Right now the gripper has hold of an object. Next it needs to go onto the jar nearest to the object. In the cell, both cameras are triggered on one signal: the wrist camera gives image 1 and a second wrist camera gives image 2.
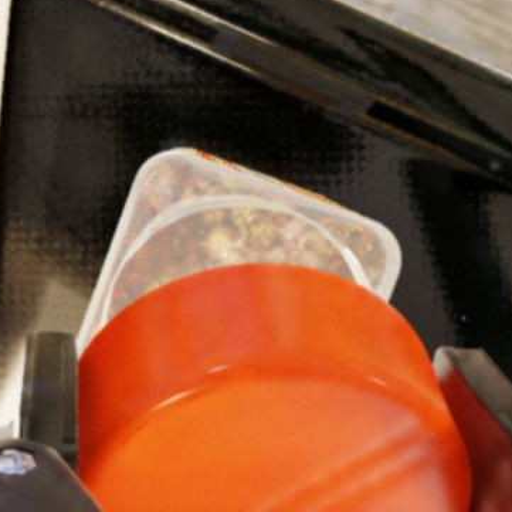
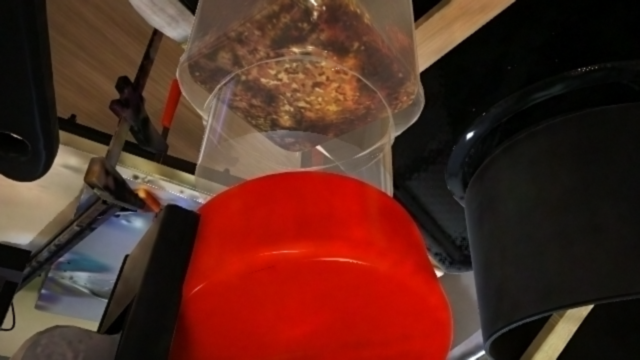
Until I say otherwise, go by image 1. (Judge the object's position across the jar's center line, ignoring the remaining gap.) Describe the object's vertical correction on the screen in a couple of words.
Move it up

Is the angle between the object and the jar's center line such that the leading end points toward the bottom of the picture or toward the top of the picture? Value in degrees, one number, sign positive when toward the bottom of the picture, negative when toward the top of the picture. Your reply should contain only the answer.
-25

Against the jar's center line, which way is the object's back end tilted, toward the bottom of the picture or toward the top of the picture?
down

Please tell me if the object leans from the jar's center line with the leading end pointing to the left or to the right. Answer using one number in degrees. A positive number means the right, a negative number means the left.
-5

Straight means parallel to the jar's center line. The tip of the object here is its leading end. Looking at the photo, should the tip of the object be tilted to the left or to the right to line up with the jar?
To the right.

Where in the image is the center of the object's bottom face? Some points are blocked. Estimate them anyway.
[248, 418]

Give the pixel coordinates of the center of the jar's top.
[240, 349]

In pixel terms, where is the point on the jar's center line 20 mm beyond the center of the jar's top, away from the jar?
[247, 375]

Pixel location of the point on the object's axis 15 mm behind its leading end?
[262, 489]

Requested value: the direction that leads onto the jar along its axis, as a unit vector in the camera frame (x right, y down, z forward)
[0.06, -0.04, 1.00]

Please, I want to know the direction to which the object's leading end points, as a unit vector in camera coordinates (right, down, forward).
[-0.03, -0.46, 0.89]

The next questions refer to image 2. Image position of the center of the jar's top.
[294, 193]

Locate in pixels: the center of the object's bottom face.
[298, 279]

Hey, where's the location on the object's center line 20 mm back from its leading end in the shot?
[307, 355]

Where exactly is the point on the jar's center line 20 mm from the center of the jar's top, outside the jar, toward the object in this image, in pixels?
[287, 265]

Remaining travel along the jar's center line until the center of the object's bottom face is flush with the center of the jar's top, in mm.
25.3 mm

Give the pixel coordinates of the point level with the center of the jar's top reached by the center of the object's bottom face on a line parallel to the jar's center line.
[305, 184]

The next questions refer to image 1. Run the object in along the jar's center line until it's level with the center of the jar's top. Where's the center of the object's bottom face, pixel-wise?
[239, 380]
